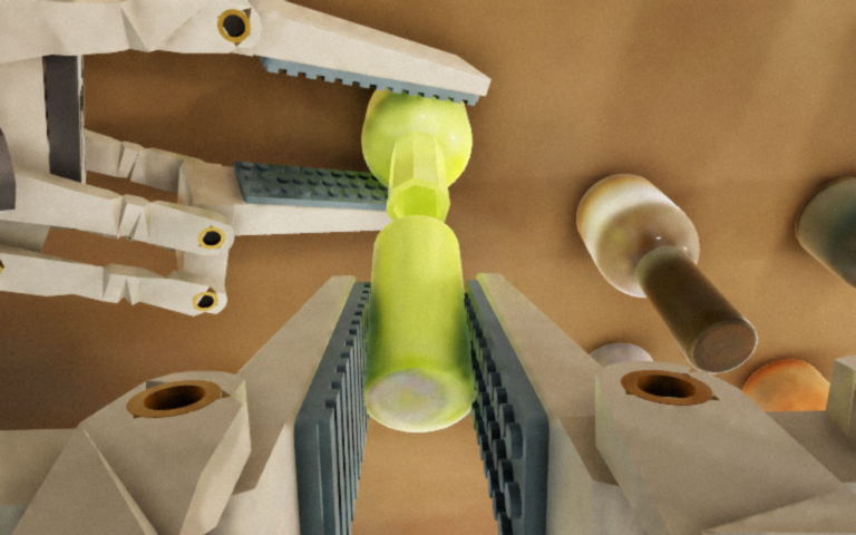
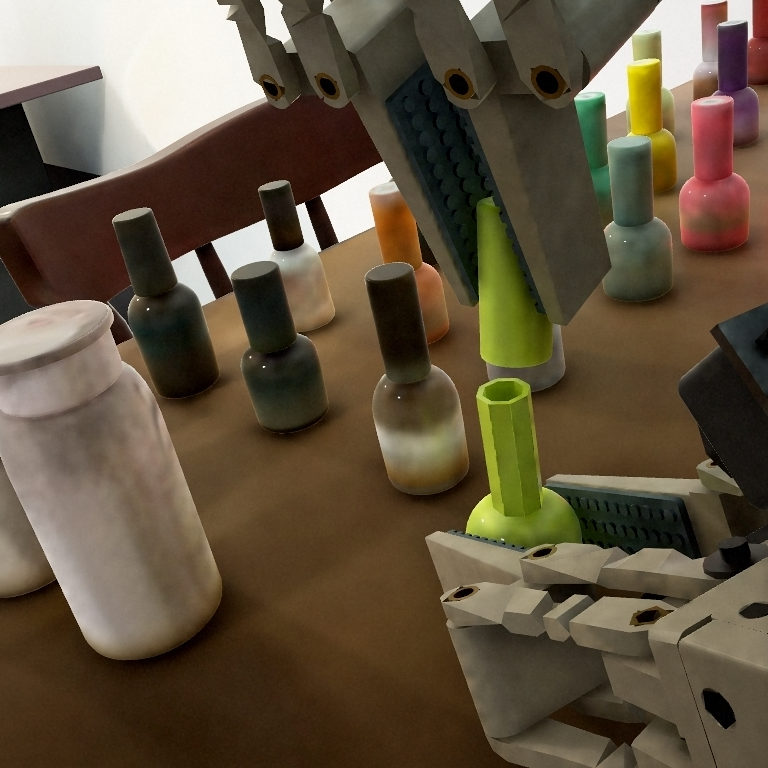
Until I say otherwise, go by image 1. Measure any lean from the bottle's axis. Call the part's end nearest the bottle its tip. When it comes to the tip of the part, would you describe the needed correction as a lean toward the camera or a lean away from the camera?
Away
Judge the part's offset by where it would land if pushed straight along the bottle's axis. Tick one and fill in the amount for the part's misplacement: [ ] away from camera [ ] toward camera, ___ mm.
Away from camera, 5.8 mm
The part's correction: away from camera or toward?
Toward the camera.
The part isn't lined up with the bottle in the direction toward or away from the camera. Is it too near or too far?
Too far
